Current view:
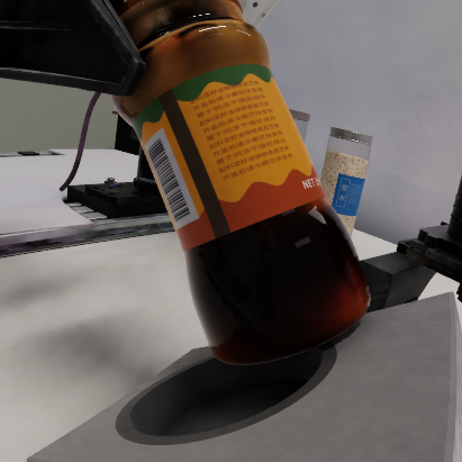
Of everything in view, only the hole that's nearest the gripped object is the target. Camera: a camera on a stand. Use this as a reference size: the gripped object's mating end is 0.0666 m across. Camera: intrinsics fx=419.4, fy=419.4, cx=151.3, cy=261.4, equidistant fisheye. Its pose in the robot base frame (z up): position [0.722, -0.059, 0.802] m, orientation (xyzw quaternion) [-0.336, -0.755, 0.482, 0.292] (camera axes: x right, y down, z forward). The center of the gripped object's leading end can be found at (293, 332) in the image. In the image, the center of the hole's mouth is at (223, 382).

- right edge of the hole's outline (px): (319, 348)
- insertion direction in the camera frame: [0.35, 0.94, 0.00]
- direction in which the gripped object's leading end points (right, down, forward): [0.36, 0.93, -0.02]
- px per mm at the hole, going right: 2.9
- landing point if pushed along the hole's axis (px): (295, 336)
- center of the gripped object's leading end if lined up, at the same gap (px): (222, 378)
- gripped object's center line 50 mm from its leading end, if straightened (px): (251, 211)
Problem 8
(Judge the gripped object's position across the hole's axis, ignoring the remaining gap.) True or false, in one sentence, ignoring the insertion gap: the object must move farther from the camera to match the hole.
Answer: False, it must not move farther from the camera.
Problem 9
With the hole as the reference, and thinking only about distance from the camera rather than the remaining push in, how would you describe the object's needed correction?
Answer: Closer to the camera
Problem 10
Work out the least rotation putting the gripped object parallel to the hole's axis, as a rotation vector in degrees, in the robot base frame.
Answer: [-1, 0, 0]
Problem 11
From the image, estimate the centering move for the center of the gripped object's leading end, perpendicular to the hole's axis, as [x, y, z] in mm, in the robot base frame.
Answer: [36.4, -11.2, -7.7]
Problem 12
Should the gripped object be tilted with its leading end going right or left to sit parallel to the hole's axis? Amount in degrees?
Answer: left, 0.6 degrees
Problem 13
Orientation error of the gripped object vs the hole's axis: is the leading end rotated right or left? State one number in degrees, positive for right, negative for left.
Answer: +0.6
